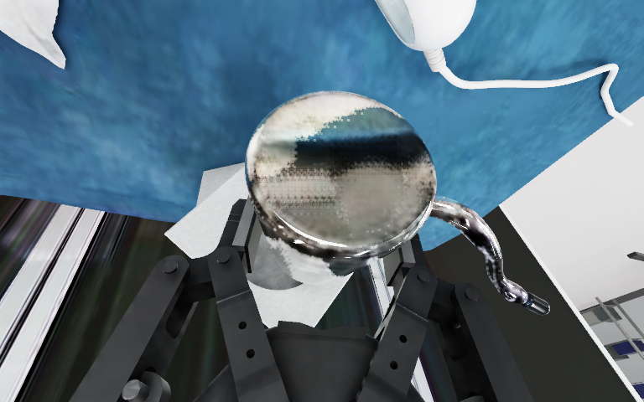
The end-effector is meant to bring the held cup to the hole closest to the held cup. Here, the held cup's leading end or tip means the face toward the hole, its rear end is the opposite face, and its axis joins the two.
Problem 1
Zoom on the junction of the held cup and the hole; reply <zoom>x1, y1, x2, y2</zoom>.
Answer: <zoom>230, 150, 480, 400</zoom>
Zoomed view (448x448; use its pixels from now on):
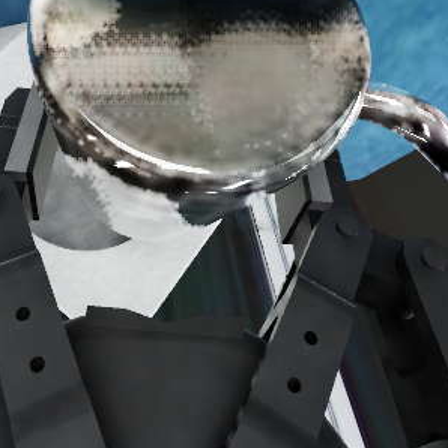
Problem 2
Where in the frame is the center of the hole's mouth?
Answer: (91, 159)
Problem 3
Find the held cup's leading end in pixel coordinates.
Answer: (155, 158)
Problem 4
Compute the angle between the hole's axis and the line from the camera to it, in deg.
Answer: 18.2°
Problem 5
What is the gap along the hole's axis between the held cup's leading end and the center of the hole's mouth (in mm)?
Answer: 17.3 mm
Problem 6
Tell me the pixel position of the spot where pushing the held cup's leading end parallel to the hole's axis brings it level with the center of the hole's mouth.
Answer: (150, 172)
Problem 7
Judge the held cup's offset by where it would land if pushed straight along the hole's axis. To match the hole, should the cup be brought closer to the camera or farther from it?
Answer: Farther
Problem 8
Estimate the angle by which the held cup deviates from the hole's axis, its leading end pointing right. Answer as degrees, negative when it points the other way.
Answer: 0.3
